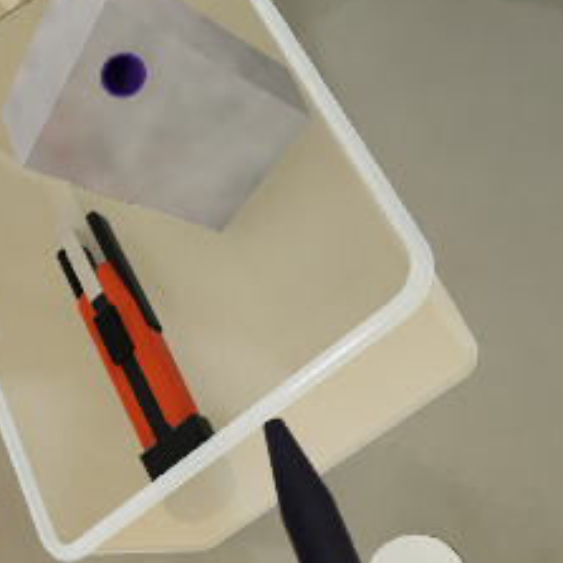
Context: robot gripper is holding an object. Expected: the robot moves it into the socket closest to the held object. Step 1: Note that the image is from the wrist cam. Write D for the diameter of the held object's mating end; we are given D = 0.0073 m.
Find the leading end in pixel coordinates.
(271, 419)

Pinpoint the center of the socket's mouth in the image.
(123, 75)

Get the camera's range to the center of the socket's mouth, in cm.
18.3 cm

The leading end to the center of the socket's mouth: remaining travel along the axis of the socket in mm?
90.3 mm

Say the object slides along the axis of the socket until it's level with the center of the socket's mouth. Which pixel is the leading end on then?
(120, 66)

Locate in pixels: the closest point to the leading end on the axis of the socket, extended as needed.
(272, 424)

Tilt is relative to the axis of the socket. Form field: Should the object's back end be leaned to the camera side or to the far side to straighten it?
The back end should be leaned 4.6° to the far side.

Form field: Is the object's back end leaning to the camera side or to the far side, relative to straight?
The back end leans 4.6° to the camera side.

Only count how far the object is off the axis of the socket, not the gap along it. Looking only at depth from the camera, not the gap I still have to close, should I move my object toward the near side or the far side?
Toward the far side.

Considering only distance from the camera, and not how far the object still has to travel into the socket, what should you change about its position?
Move it farther from the camera
